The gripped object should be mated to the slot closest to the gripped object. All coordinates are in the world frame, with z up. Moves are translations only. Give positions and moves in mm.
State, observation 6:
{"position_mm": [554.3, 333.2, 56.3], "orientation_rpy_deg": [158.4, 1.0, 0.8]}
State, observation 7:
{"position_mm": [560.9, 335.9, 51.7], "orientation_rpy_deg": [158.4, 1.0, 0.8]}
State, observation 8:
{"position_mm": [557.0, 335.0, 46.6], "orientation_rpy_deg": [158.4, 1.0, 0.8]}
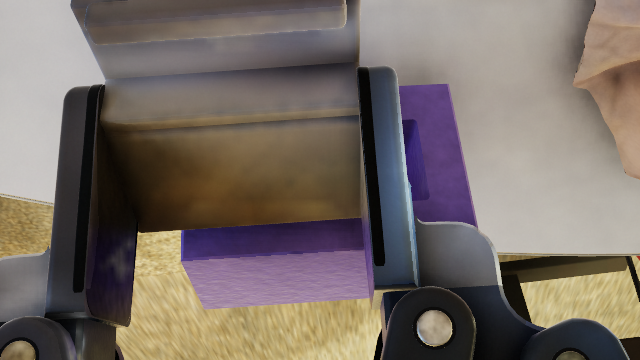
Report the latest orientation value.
[158.4, 1.0, 0.8]
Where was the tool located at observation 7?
[560.9, 335.9, 51.7]
